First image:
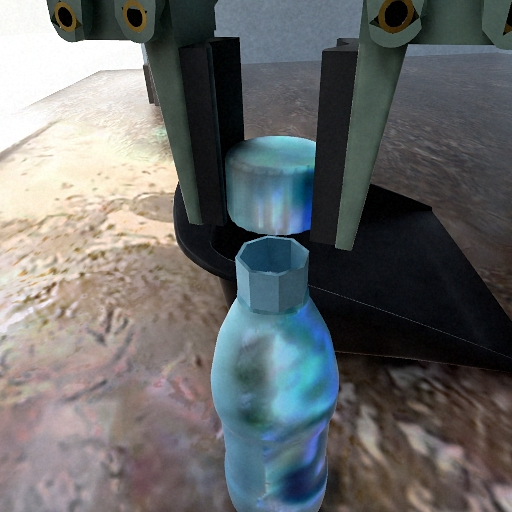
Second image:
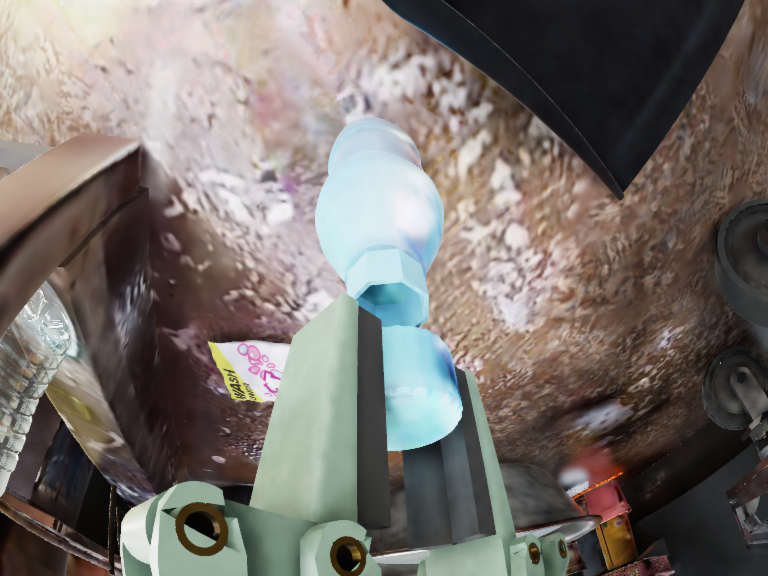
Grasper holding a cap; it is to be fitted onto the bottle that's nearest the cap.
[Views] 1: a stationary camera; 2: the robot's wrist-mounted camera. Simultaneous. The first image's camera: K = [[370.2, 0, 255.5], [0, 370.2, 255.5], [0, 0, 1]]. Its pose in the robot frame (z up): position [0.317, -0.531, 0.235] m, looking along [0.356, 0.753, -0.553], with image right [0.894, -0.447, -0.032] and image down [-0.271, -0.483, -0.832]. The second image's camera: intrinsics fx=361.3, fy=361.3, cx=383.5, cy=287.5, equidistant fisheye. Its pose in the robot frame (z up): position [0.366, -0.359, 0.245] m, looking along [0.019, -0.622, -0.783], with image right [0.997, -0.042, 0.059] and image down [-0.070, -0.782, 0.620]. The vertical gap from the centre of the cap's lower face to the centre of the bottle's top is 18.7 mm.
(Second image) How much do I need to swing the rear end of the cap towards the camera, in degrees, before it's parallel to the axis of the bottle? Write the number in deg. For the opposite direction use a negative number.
1
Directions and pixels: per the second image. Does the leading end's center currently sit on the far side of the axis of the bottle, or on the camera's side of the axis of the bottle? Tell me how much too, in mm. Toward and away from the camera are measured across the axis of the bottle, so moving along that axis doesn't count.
far side, 2.8 mm
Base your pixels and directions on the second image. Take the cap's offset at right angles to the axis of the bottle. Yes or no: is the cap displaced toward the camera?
No
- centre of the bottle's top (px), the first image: (272, 254)
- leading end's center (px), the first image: (276, 210)
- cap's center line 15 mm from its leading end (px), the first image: (277, 166)
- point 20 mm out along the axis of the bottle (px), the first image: (272, 203)
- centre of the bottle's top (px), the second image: (388, 311)
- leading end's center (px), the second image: (394, 364)
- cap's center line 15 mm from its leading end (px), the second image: (399, 410)
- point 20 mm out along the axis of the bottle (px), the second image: (393, 361)
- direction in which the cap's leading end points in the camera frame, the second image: [-0.06, -0.64, 0.77]
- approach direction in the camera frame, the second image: [-0.06, -0.62, 0.78]
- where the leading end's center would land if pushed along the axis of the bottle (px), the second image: (389, 318)
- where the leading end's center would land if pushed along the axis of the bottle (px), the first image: (276, 258)
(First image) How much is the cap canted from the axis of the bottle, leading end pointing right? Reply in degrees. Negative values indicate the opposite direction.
-1
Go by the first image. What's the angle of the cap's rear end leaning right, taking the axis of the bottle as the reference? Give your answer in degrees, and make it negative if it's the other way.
1
